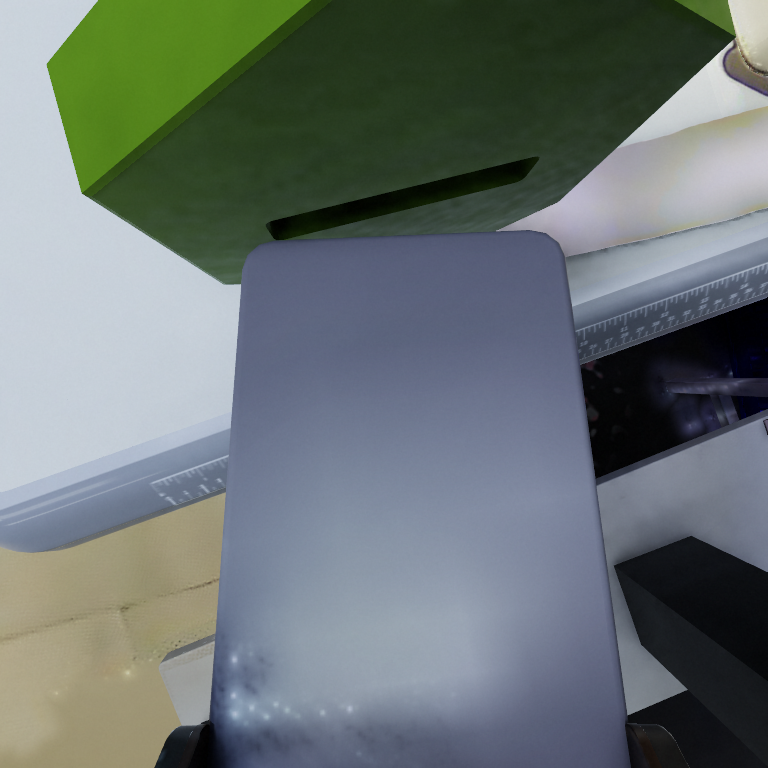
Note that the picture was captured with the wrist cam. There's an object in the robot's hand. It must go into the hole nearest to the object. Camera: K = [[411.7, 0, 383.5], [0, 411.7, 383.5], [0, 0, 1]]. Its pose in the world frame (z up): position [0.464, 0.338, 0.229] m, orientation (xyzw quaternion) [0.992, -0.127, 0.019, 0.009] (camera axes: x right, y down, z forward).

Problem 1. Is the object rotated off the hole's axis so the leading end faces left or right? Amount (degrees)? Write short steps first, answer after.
Leading end at [400, 246]
50 mm back along its center line: [405, 439]
If it were straight, that would be at [447, 432]
The difference has a component of 38.7 px left
At about 4.06 px/mm, that's 38.7 / 4.06 = 9.5 mm
Its tail end leans asin(9.5 / 50) = 11° that way, so its leading end points right
Final answer: 11° right

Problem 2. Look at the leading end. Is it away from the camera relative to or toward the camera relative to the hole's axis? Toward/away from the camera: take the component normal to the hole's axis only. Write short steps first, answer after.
Leading end at [400, 246], hole at [402, 200]
Gap along the axis ≈ 17.9 mm
Pushed straight in, it lands at [383, 178]
Its miss has a component of 26.7 px toward the camera
Scale that way ≈ 1.51 px/mm
Offset = 26.7 / 1.51 = 17.7 mm
Final answer: Toward

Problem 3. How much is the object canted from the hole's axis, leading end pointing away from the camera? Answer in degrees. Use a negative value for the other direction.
17

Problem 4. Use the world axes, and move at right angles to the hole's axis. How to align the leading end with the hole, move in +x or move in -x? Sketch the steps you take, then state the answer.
Move right ≈ 3.7 mm, along [0.98, 0.00, 0.17]
Move away from the camera ≈ 17.7 mm, along [0.17, 0.00, -0.98]
x: 3.7 × 0.98 + 17.7 × 0.17 = 6.6 mm
Final answer: +x

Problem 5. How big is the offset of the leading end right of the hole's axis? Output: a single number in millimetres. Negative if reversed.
-3.7

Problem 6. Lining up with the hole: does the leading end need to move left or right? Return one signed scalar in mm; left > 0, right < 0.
-3.7

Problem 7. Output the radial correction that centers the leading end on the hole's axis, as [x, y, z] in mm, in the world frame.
[6.7, 0.0, -16.8]

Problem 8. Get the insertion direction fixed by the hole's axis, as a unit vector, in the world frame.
[0.00, 1.00, 0.00]

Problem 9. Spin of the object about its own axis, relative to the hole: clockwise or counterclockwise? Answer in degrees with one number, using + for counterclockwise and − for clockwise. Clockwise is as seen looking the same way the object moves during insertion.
3

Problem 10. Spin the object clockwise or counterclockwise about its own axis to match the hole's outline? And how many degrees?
3° clockwise
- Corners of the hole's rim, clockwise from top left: [263, 222], [543, 154], [522, 181], [275, 241]
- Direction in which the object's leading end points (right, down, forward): [-0.02, -0.97, 0.24]
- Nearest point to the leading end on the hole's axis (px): [417, 258]
